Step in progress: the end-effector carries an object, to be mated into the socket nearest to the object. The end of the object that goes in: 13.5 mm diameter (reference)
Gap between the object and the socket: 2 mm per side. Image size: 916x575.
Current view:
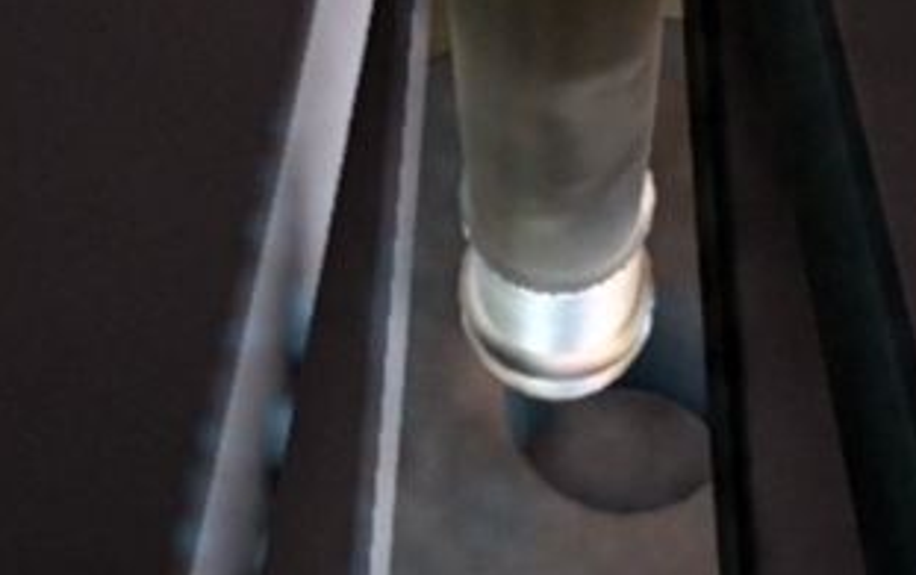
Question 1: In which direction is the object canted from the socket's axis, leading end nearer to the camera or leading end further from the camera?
further
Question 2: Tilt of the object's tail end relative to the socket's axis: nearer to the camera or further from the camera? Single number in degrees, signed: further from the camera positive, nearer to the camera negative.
-6
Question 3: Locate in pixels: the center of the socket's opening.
[625, 395]
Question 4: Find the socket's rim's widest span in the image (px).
244 px
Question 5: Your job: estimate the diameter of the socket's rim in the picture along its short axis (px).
234 px
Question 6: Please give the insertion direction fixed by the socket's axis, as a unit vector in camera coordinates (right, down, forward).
[0.01, 0.47, 0.88]
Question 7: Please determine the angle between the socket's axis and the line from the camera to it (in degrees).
18 deg
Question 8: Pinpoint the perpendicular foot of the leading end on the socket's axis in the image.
[625, 390]
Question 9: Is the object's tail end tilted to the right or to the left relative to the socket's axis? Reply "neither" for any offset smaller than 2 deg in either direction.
neither
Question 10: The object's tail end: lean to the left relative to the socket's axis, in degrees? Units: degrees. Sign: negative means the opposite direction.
-1
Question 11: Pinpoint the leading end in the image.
[556, 313]
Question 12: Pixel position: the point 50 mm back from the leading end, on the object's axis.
[555, 107]
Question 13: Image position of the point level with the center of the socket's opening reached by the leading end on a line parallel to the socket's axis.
[556, 318]
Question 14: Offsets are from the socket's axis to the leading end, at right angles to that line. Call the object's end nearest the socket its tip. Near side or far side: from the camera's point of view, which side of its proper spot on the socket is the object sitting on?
Far side
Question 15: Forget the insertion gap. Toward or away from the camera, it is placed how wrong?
Too far away from the camera
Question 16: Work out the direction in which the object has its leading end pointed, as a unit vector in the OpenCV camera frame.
[0.01, 0.37, 0.93]
